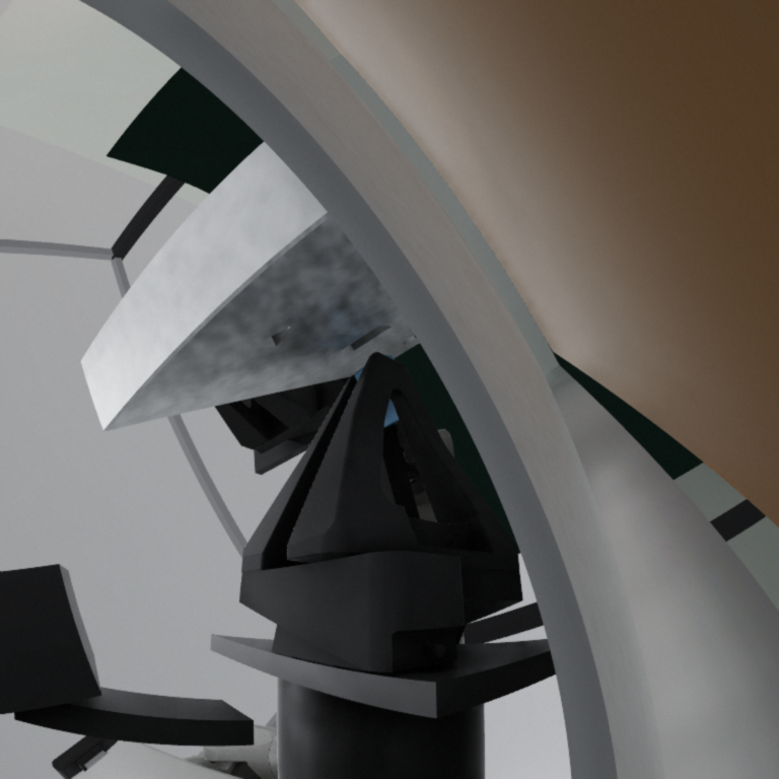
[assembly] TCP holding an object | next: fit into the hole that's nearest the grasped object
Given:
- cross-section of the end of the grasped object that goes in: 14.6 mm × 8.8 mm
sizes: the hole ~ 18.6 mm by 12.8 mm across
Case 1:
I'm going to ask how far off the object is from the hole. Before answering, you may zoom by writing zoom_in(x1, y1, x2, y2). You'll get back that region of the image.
zoom_in(300, 280, 410, 390)
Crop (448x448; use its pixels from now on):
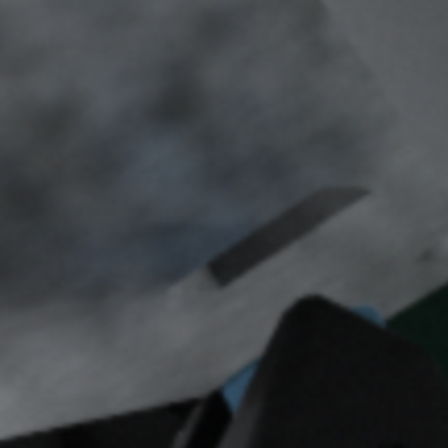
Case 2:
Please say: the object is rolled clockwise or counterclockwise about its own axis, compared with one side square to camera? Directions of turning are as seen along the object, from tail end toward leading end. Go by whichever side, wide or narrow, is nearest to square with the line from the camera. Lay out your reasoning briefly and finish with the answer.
Across its leading end, its midline runs from (235, 377) to (349, 300)
Square to the camera, that would run from (221, 377) to (360, 302)
So it's rolled about 30° counterclockwise
So: Counterclockwise
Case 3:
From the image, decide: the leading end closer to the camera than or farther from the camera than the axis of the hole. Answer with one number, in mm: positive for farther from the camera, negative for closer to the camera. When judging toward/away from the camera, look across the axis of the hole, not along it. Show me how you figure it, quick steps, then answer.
Leading end at (290, 340), hole at (269, 240)
Gap along the axis ≈ 9.0 mm
Pushed straight in, it lands at (244, 255)
Its miss has a component of 1.3 px farther from the camera
Scale that way ≈ 2.19 px/mm
Offset = 1.3 / 2.19 = 0.6 mm
So: 0.6
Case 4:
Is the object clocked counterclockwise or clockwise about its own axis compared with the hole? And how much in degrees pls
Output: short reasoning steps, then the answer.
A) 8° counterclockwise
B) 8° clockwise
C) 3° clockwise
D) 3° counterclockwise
Across its leading end, its midline runs from (235, 377) to (349, 300)
Matched to the hole, that would run from (229, 378) to (354, 300)
So it's rolled about 8° counterclockwise
So: A
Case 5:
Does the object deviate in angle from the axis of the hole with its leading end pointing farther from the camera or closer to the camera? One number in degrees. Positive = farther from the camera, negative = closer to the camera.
1
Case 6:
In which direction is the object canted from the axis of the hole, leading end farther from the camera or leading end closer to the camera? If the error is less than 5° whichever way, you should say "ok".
ok
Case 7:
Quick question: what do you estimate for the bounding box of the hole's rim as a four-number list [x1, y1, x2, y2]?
[160, 185, 374, 294]
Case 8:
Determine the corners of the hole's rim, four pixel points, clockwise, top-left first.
(160, 294), (324, 185), (374, 189), (220, 289)
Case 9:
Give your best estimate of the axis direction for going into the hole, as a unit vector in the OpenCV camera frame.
[-0.48, -0.88, 0.06]
